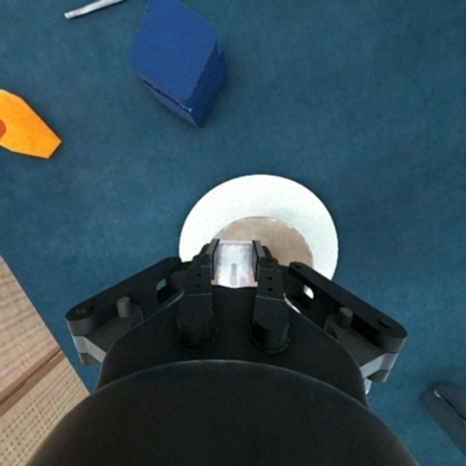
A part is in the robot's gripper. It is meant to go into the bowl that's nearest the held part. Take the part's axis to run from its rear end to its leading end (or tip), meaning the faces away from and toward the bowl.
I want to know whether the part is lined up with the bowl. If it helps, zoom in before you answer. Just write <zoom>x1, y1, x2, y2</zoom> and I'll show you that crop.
<zoom>110, 80, 400, 370</zoom>
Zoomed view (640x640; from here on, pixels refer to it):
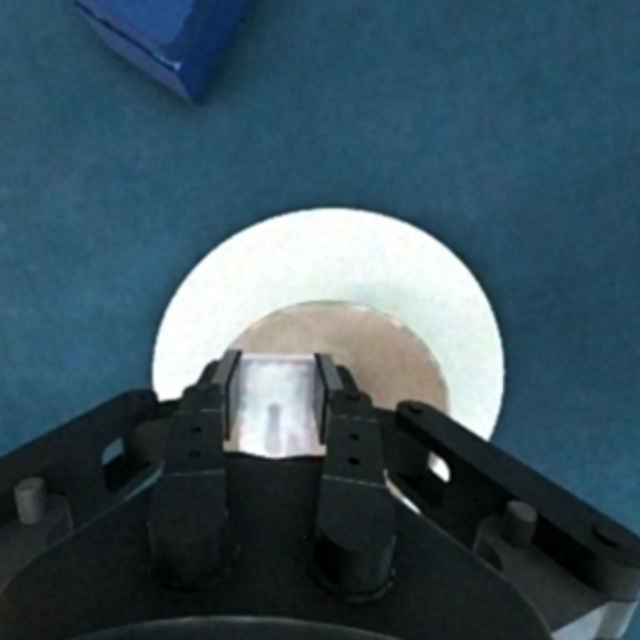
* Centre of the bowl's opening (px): [325, 422]
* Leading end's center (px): [275, 415]
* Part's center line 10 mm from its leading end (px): [275, 423]
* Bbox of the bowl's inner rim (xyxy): [208, 306, 445, 523]
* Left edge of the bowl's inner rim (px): [208, 430]
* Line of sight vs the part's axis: 20.9°
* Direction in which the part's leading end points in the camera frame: [0.03, -0.15, 0.99]
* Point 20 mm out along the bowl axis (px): [329, 444]
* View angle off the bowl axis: 27.3°
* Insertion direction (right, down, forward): [0.04, -0.23, 0.97]
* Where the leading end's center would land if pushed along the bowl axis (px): [276, 404]
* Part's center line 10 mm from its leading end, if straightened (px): [274, 425]
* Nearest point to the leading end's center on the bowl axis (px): [327, 434]
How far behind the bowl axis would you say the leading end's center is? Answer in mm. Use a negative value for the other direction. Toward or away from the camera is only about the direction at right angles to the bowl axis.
-11
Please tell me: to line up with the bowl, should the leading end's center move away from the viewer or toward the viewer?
Away
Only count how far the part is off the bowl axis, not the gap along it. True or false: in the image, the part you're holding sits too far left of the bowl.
True
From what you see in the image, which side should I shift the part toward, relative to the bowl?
The right
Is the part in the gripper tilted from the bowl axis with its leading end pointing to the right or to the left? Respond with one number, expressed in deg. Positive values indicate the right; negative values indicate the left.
-1.1
